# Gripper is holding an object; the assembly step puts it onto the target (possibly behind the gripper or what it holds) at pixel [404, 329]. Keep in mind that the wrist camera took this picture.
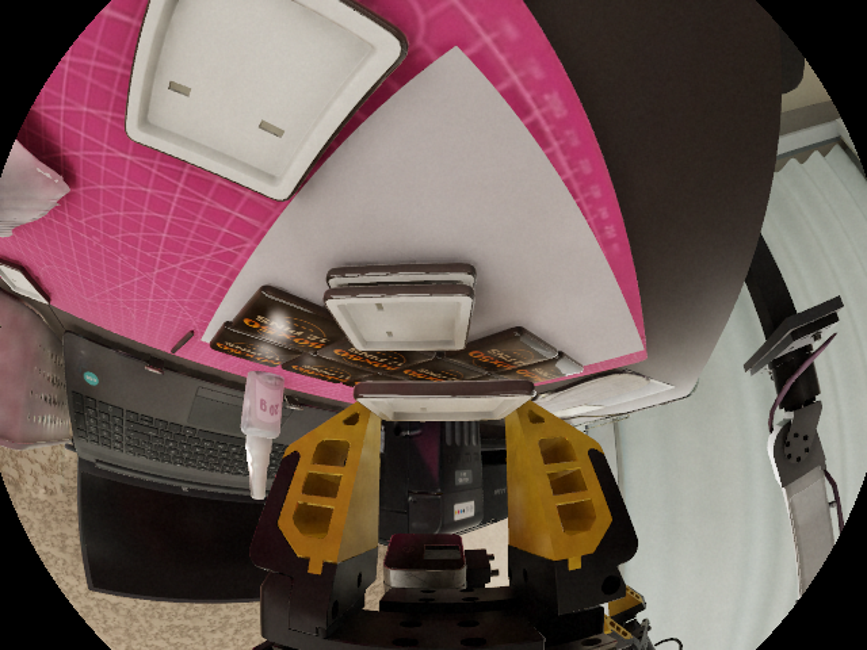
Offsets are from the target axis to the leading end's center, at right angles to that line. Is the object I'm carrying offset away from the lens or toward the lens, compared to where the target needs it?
It's offset toward the lens.
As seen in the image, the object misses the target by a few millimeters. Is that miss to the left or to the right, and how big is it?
To the right, 14.3 mm
